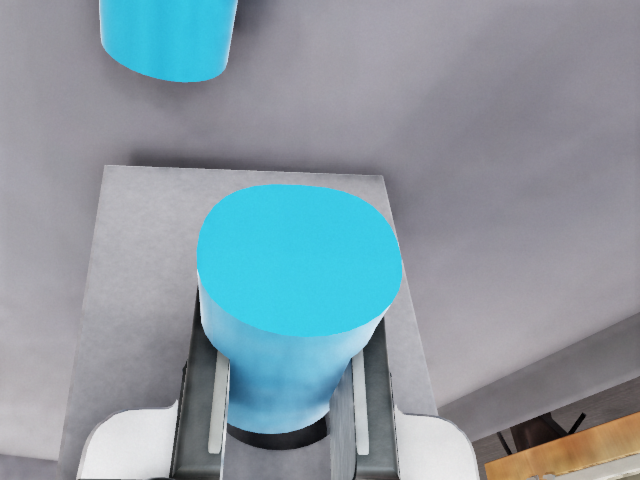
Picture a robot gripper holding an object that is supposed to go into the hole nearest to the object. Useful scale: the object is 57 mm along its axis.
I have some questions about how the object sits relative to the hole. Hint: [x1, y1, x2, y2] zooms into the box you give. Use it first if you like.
[120, 90, 510, 480]
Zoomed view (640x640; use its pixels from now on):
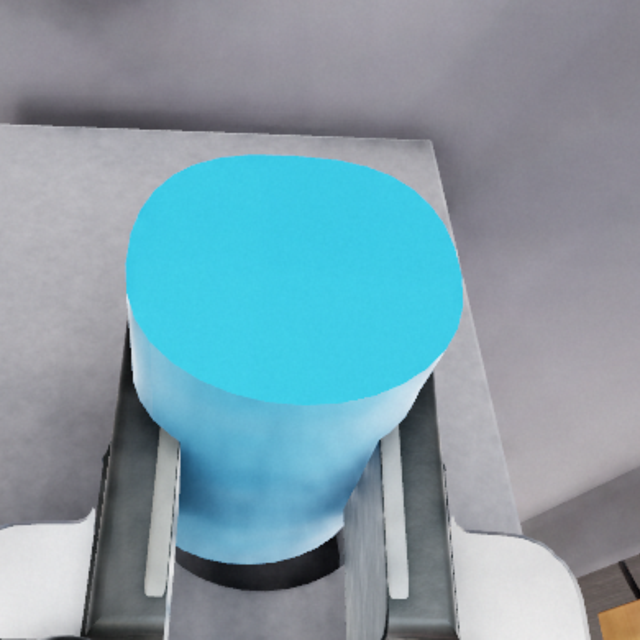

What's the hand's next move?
Swing the object's back end 6 degrees further from the camera, pivoting on its leading end. Shift the object 0.30 cm to the right. Then push it straight in.
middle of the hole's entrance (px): [263, 501]
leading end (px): [249, 472]
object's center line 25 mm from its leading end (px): [271, 408]
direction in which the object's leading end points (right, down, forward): [-0.17, 0.50, 0.85]
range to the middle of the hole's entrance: 13.6 cm
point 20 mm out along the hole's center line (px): [281, 444]
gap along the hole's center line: 0.81 cm
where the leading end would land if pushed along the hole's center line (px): [243, 494]
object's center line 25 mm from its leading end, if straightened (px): [272, 387]
